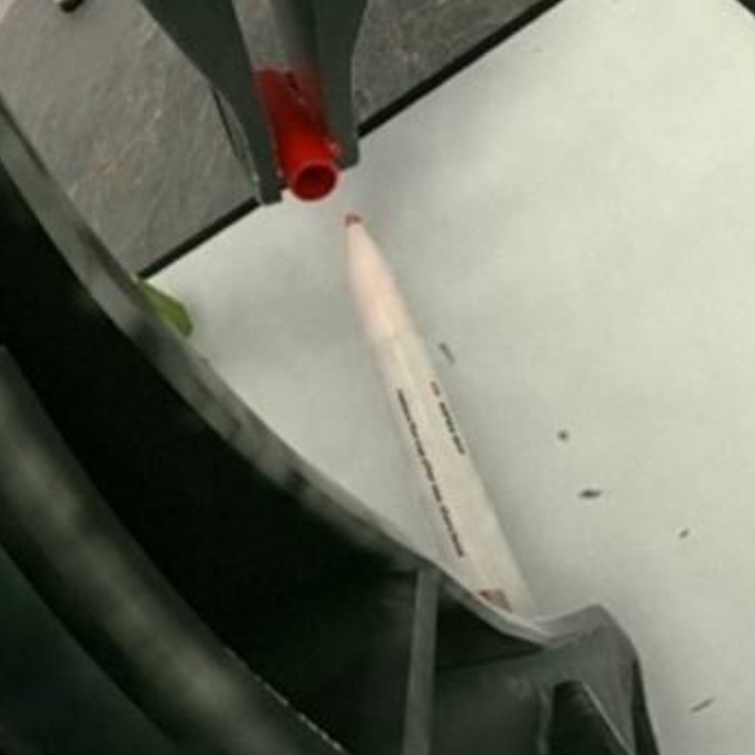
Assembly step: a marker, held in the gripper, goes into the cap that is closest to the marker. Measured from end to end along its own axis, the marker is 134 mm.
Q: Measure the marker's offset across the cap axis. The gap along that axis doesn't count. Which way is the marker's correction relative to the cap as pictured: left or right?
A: Left

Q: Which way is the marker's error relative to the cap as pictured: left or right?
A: Right

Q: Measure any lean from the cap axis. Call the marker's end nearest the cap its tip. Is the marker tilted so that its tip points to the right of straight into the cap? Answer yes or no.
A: yes

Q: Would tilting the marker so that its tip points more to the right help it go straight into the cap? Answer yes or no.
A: no

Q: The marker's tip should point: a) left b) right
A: a

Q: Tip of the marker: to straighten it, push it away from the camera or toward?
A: Away

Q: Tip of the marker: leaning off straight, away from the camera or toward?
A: Toward

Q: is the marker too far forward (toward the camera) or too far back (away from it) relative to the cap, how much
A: too far back, 7 mm

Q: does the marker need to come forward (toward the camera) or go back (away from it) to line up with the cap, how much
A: forward, 7 mm
